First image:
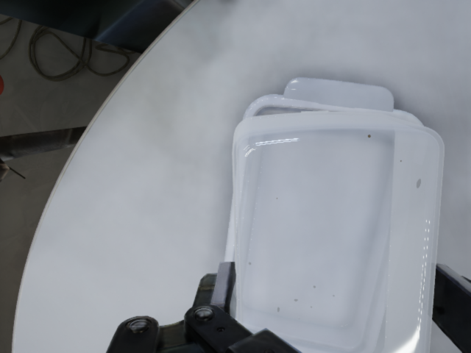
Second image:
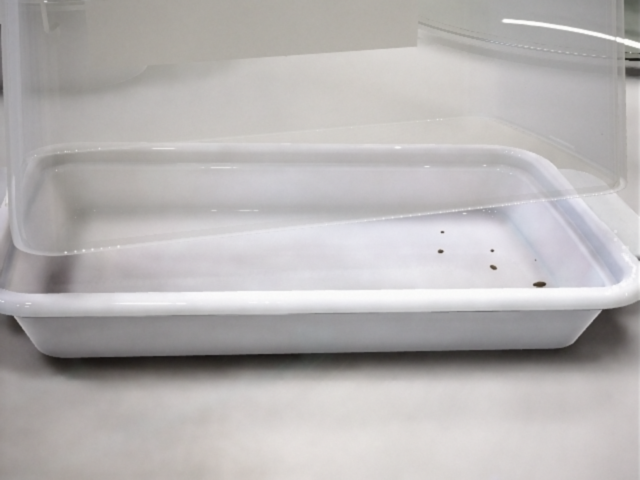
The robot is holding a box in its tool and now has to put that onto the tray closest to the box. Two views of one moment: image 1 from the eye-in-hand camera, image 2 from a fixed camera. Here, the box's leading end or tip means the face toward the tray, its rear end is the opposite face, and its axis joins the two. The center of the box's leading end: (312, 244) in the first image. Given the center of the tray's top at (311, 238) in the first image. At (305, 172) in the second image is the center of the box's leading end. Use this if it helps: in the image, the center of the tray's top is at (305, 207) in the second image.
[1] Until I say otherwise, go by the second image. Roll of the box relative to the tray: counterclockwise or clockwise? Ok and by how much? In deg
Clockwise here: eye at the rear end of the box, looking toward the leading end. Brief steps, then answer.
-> Across its leading end, its midline runs from (6, 201) to (564, 147)
Matched to the tray, that would run from (11, 187) to (582, 157)
So it's rolled about 9° counterclockwise
So: 9° counterclockwise

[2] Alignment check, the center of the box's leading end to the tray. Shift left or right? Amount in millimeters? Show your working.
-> Leading end at (305, 172), tray at (305, 207)
Gap along the axis ≈ 9.5 mm
Pushed straight on, it lands at (303, 206)
Its miss has a component of 1.7 px left
Scale that way ≈ 3.8 px/mm
Offset = 1.7 / 3.8 = 0.4 mm
So: 0.4 mm right

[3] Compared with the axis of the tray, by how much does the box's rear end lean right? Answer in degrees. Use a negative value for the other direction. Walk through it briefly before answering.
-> Leading end at (305, 172)
30 mm back along its center line: (301, 56)
If it were straight, that would be at (310, 58)
The difference has a component of 8.6 px left
At about 4.04 px/mm, that's 8.6 / 4.04 = 2.1 mm
Its rear end leans asin(2.1 / 30) = 4° that way, so its leading end points right
So: -4

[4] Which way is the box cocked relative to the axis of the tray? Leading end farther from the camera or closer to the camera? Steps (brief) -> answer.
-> If it were straight, the box would be seen about 68° from end-on
It's seen about 74° from end-on
Its rear end leans 74 - 68 = 6° farther from the camera, so its leading end points closer to the camera
So: Closer
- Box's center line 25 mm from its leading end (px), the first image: (319, 262)
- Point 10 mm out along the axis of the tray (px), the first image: (311, 245)
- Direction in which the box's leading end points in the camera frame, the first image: [0.08, -0.17, 0.98]
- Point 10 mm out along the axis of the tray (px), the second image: (306, 171)
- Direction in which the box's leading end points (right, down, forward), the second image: [0.02, 0.94, 0.34]
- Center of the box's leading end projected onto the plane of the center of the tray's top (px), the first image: (312, 238)

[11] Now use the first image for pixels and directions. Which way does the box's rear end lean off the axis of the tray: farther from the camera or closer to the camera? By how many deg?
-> 2° closer
